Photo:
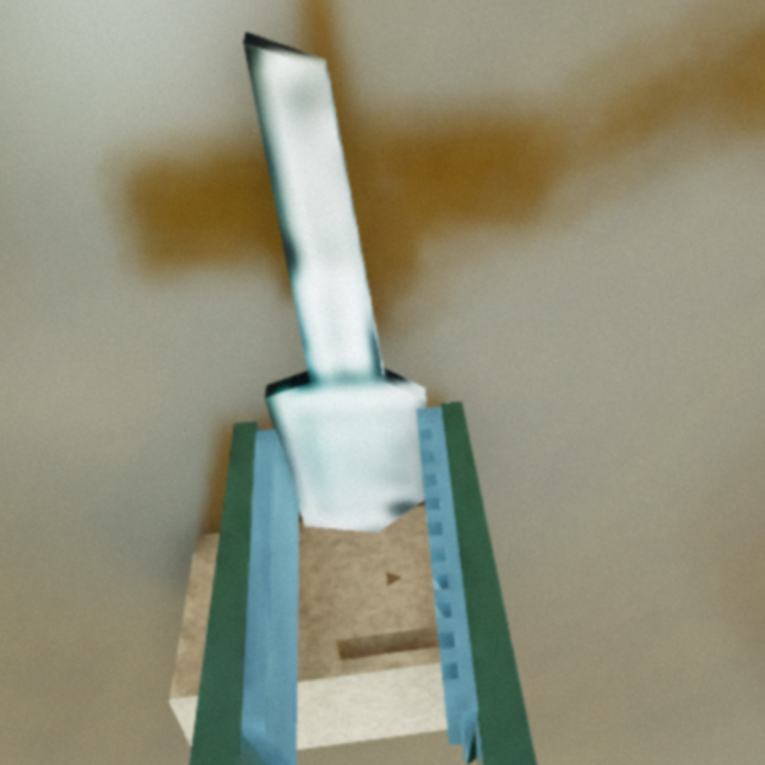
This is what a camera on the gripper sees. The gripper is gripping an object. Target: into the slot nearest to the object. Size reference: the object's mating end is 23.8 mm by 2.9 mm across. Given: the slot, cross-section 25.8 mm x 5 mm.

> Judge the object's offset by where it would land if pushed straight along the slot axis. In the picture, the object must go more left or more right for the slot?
More right
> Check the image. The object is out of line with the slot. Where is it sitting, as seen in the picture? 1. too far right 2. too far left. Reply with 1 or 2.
2
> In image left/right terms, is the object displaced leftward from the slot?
Yes
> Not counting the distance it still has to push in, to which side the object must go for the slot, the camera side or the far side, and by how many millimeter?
To the camera side, 3 mm.
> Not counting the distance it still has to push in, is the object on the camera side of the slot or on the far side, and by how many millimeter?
On the far side, 3 mm.
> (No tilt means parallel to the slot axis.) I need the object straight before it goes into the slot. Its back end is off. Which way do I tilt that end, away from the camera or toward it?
Away from the camera.
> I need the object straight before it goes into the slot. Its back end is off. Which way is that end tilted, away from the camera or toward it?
Toward the camera.
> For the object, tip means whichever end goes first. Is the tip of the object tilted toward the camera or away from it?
away
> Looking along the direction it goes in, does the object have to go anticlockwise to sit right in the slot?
Yes
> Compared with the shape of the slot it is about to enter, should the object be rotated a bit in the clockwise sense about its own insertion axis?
No
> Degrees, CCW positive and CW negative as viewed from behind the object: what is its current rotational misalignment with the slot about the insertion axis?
-3°
